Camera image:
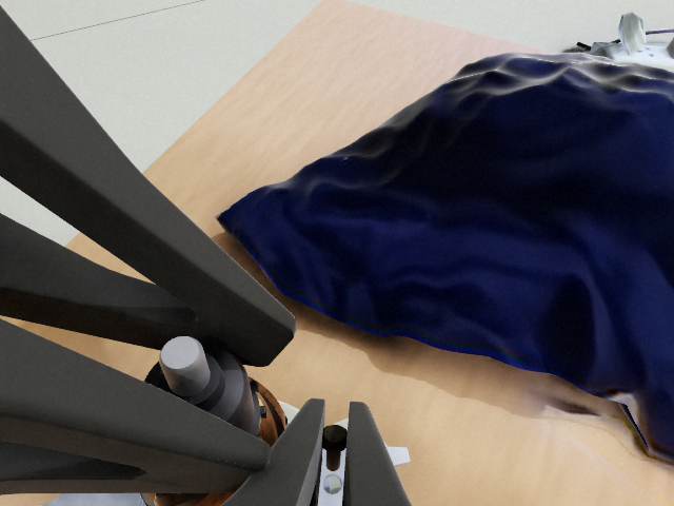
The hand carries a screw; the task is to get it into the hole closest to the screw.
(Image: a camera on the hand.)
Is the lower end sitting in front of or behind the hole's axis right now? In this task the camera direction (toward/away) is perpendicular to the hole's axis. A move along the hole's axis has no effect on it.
In front
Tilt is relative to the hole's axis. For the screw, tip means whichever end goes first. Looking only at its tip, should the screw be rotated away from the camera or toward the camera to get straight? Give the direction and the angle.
Away from the camera, 16°
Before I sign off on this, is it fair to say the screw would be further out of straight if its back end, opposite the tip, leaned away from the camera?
Yes
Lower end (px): [332, 466]
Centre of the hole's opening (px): [332, 484]
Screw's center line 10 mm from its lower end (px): [334, 433]
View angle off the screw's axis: 35 deg
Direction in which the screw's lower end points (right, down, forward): [-0.04, 0.83, 0.56]
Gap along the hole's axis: 16 mm
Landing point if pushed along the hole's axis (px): [330, 493]
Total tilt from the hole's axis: 16 deg
